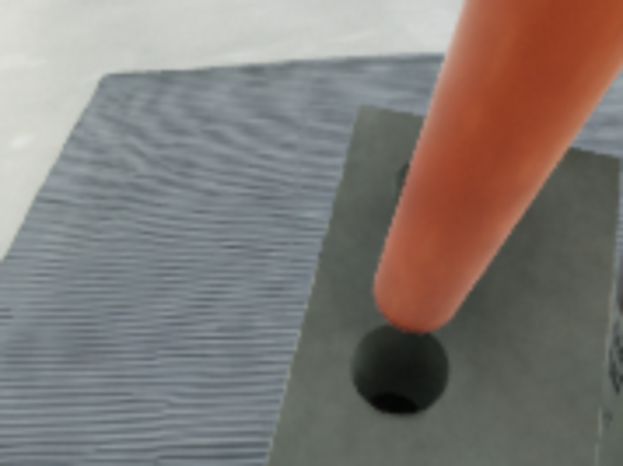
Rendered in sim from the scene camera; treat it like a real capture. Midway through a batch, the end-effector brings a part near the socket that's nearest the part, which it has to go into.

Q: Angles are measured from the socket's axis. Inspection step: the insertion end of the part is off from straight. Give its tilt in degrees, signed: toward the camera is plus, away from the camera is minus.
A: -10°
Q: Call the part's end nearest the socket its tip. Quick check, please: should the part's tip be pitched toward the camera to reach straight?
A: Yes
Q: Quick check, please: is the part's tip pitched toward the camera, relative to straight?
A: No
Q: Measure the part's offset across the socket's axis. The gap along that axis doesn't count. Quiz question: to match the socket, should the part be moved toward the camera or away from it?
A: Toward it
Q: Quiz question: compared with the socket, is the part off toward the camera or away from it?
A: Away from it
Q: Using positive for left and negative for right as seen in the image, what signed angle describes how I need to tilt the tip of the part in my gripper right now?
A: -5°
